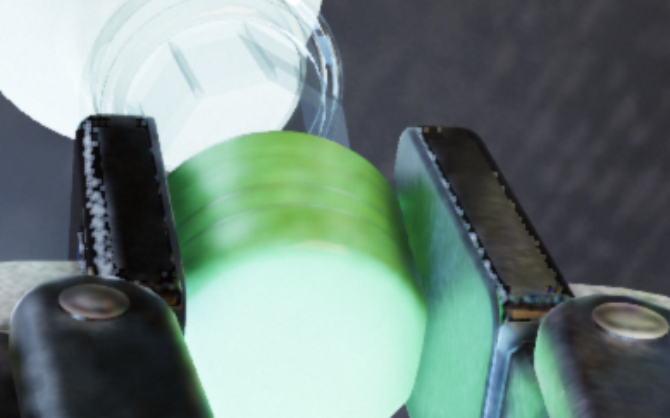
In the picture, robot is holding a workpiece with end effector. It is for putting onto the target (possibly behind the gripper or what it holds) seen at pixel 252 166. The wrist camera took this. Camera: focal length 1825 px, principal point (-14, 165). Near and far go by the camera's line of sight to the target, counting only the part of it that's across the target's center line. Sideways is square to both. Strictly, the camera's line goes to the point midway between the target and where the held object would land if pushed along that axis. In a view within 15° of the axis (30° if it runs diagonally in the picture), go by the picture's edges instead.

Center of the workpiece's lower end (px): (267, 237)
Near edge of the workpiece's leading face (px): (208, 139)
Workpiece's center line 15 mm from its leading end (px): (285, 337)
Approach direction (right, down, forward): [-0.08, -0.38, 0.92]
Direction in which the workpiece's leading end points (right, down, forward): [0.02, -0.55, 0.83]
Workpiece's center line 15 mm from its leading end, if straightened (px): (305, 308)
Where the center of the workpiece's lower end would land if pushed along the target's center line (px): (260, 224)

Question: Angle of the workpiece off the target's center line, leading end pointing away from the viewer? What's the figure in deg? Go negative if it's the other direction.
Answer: -7

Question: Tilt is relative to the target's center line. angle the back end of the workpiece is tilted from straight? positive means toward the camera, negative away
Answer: -7°

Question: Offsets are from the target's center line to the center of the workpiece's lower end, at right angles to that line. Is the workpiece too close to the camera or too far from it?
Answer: Too far

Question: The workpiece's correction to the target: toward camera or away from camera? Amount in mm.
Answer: Toward camera, 5.8 mm.

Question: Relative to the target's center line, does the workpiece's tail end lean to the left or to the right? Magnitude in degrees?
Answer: Left, 10°

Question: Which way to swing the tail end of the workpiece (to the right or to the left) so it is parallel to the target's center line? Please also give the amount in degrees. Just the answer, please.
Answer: Right, 10°
